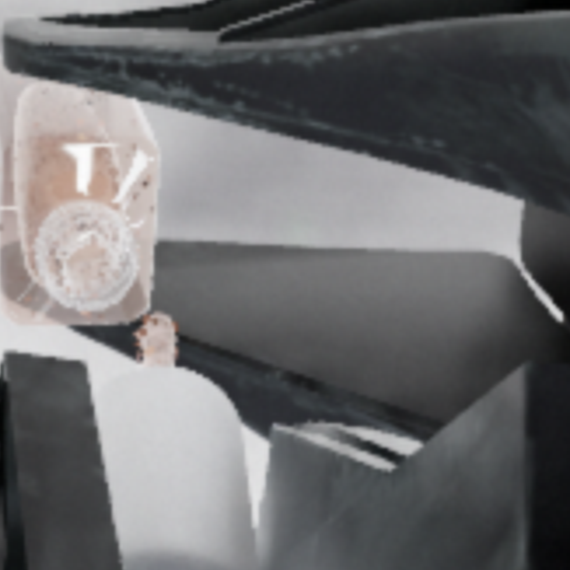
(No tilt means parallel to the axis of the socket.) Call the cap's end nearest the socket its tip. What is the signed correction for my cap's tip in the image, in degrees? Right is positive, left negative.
-8°

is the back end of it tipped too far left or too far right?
left

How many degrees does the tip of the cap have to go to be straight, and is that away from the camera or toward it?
4°, toward the camera

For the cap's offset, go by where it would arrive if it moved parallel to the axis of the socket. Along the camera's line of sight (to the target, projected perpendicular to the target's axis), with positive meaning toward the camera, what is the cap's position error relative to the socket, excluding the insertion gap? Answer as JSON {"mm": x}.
{"mm": 1.2}

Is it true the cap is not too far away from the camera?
Yes

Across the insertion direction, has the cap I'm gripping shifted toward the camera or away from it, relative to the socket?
It has shifted toward the camera.

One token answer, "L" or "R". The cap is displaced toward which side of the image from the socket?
R
